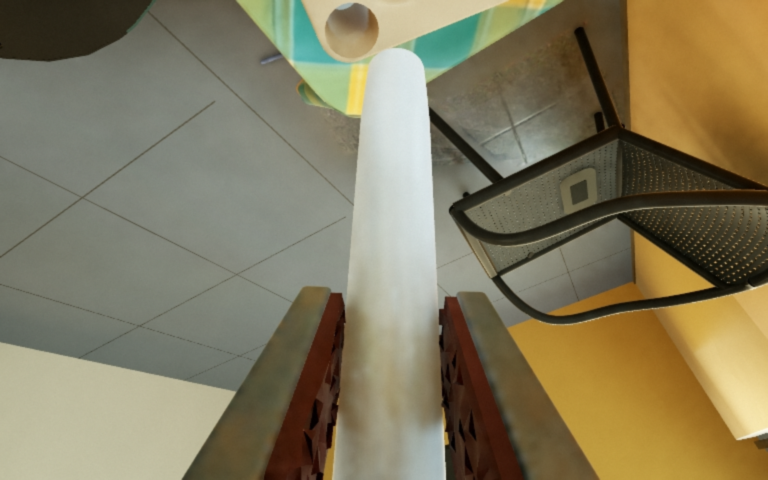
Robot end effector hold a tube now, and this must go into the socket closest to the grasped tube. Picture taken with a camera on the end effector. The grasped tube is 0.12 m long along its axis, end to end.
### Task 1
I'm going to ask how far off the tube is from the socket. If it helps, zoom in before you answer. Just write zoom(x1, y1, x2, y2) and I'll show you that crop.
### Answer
zoom(220, 0, 550, 330)
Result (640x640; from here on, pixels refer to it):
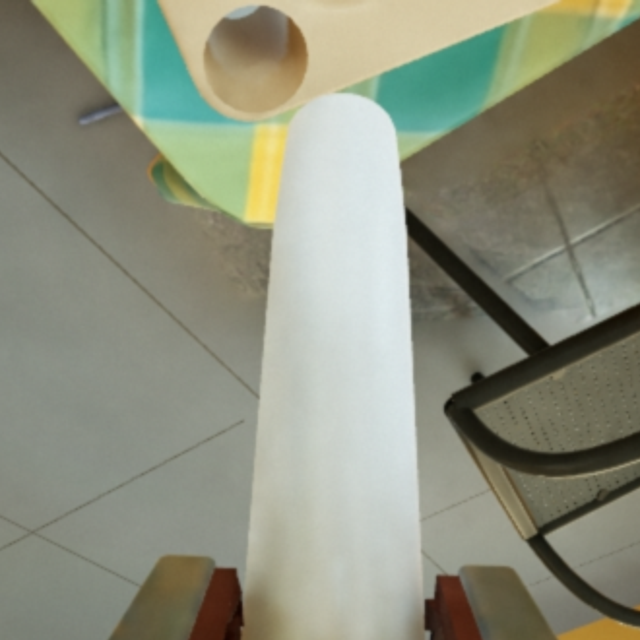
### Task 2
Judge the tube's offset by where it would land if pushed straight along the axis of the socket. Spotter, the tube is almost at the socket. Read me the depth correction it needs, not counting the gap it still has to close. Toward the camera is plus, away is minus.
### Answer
+2.5 mm
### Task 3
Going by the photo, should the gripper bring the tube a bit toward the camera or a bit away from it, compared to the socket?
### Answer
A bit toward the camera, 2.5 mm.
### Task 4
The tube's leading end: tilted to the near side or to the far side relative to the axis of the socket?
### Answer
near side
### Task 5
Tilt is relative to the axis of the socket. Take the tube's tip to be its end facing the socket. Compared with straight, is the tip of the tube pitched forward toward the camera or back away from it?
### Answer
The tip is pitched forward toward the camera.
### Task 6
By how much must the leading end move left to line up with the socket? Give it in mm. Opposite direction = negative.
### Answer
8.4
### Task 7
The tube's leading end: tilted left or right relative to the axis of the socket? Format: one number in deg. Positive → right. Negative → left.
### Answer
14
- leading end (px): [341, 140]
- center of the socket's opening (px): [255, 61]
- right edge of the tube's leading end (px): [395, 129]
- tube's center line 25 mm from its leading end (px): [338, 279]
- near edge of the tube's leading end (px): [326, 92]
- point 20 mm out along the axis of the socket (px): [274, 130]
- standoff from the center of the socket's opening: 23.8 mm
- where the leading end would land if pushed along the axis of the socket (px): [311, 57]
